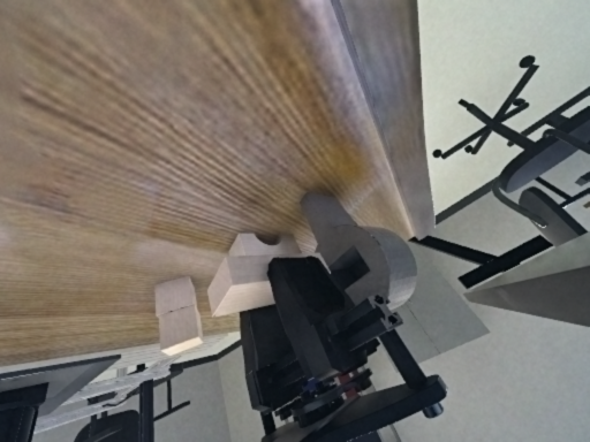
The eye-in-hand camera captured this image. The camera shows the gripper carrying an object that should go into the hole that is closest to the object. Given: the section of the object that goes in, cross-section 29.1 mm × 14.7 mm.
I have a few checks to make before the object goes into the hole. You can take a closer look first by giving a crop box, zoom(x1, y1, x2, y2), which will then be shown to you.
zoom(200, 130, 430, 360)
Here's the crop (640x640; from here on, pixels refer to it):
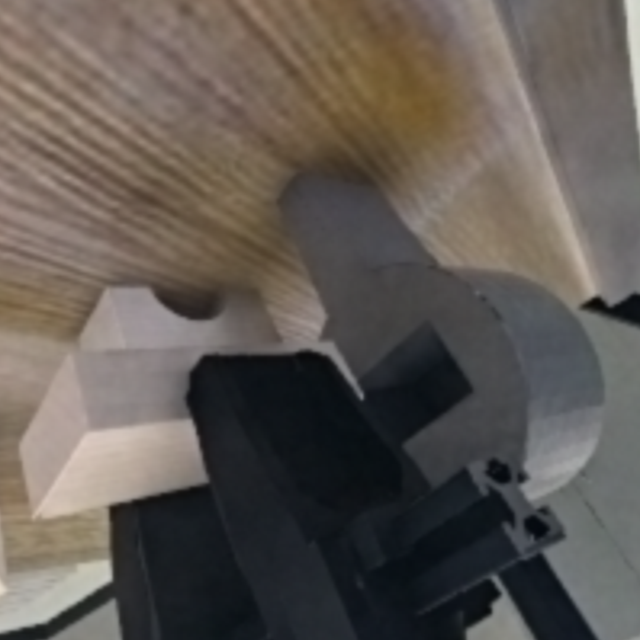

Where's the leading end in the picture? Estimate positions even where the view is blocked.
x=312, y=404

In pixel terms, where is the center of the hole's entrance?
x=403, y=391

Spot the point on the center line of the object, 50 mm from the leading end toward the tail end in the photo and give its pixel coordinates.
x=106, y=432

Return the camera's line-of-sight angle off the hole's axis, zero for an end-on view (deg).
38°

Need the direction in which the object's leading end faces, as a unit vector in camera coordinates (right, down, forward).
[0.77, 0.06, 0.63]

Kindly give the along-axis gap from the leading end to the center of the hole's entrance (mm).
26 mm

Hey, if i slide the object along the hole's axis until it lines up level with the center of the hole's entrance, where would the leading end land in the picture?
x=387, y=394

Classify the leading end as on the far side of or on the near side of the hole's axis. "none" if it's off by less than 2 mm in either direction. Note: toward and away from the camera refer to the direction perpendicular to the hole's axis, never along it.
far side

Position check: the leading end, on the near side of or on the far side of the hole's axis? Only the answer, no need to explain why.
far side

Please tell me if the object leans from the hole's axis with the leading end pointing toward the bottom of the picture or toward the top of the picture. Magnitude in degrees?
0°

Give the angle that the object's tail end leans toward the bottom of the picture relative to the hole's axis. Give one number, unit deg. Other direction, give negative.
0

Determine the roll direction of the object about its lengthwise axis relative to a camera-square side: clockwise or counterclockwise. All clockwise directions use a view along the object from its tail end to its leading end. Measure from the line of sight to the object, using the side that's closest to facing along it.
counterclockwise
